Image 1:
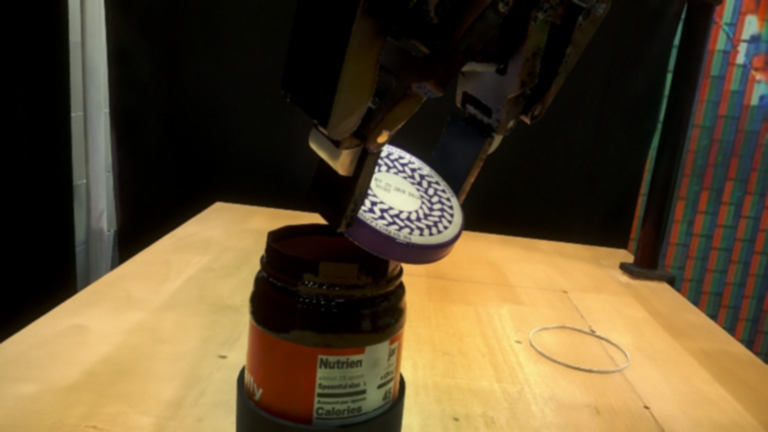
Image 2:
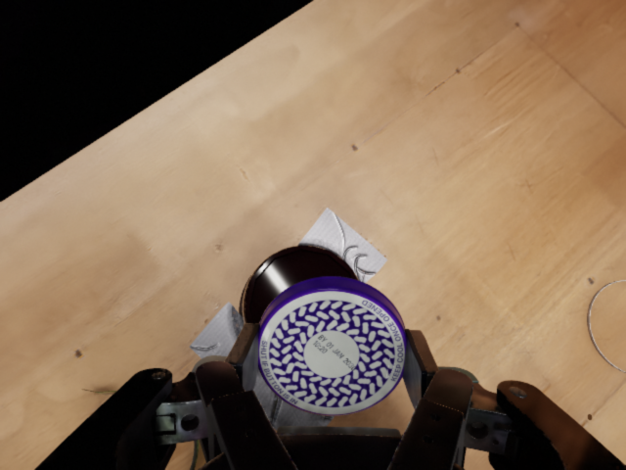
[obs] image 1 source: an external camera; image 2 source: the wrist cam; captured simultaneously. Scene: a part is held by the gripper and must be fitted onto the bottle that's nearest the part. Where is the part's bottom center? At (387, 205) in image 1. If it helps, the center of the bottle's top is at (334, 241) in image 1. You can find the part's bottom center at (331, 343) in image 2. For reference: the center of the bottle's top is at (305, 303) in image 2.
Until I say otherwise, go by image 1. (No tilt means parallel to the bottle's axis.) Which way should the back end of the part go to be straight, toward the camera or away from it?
Away from the camera, by 25.8°.
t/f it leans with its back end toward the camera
true
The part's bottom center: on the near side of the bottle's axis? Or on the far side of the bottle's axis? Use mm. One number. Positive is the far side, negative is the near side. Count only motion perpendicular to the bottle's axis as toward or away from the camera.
-3.9
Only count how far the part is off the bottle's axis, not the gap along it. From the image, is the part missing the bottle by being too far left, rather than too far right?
No
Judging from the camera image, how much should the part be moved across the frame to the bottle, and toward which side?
21.2 mm toward the left
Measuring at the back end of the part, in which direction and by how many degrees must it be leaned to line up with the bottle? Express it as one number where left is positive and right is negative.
+19.6°
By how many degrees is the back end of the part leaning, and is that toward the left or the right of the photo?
19.6°, toward the right.
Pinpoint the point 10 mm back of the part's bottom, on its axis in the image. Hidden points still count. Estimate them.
(397, 188)
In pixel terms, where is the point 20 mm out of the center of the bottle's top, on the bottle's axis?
(338, 197)
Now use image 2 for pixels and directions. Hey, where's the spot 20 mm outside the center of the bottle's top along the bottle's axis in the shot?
(306, 301)
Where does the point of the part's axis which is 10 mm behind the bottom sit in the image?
(331, 356)
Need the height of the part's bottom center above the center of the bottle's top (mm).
19.5 mm
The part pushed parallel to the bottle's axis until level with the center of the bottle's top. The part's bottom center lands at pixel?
(327, 340)
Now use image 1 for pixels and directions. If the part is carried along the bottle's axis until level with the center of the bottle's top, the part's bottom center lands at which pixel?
(382, 248)
